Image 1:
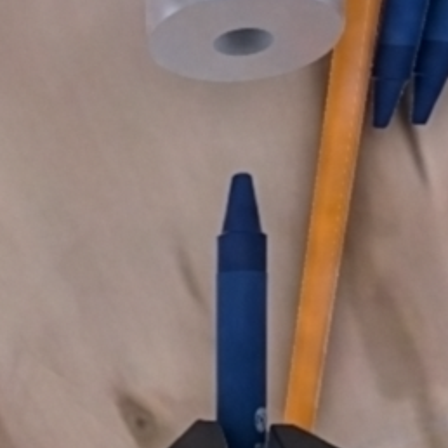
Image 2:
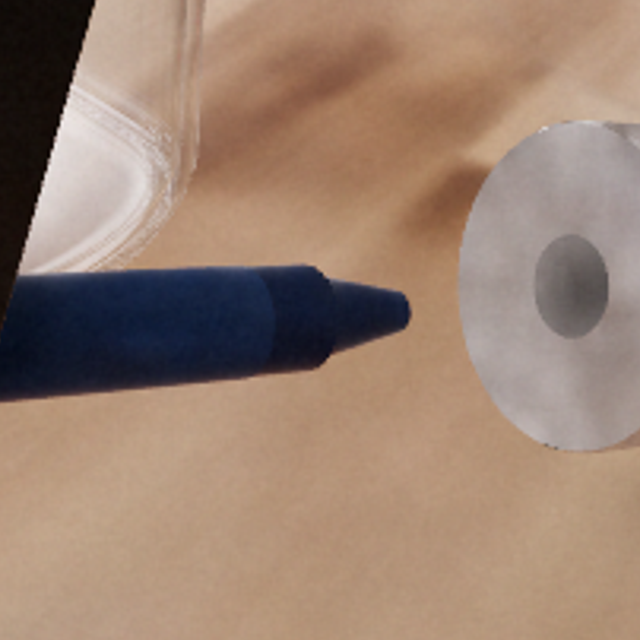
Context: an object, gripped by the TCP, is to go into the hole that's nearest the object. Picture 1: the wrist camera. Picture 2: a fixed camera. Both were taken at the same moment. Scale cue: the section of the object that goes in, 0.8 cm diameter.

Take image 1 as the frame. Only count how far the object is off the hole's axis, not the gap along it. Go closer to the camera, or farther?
Closer.

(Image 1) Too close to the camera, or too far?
Too far.
